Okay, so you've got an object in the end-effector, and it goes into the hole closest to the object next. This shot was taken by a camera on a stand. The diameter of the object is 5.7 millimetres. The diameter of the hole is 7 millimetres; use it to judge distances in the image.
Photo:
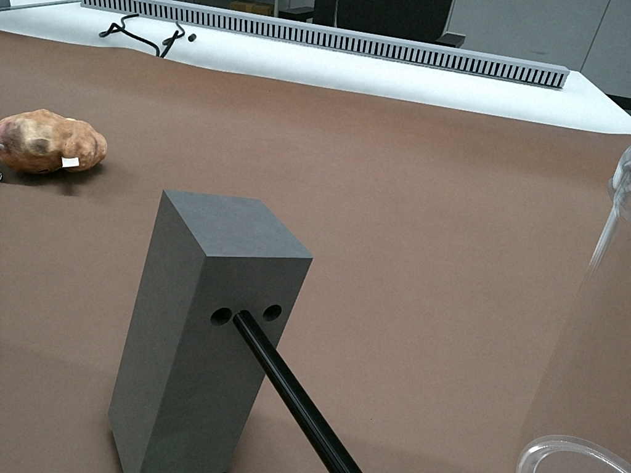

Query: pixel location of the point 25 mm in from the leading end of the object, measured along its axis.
[280, 375]
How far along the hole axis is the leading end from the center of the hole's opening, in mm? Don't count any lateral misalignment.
6.0 mm
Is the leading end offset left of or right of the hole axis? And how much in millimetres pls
4.9 mm right
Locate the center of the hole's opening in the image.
[221, 316]
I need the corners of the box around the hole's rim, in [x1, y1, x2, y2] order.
[210, 307, 232, 326]
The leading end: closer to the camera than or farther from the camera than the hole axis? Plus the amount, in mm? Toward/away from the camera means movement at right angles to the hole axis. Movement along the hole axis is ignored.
1.4 mm closer
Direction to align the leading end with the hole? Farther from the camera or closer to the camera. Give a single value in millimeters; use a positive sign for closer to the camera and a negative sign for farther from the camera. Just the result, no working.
-1.4
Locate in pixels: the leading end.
[241, 318]
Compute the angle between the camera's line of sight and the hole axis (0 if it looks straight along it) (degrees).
47
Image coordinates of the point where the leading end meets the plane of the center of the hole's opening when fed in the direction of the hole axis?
[233, 305]
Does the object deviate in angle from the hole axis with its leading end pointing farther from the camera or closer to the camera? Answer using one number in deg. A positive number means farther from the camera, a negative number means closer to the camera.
3
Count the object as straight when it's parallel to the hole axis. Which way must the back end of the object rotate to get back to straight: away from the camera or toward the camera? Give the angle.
Away from the camera, 3°
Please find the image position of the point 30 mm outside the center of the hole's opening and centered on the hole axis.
[264, 389]
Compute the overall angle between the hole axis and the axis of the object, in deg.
3
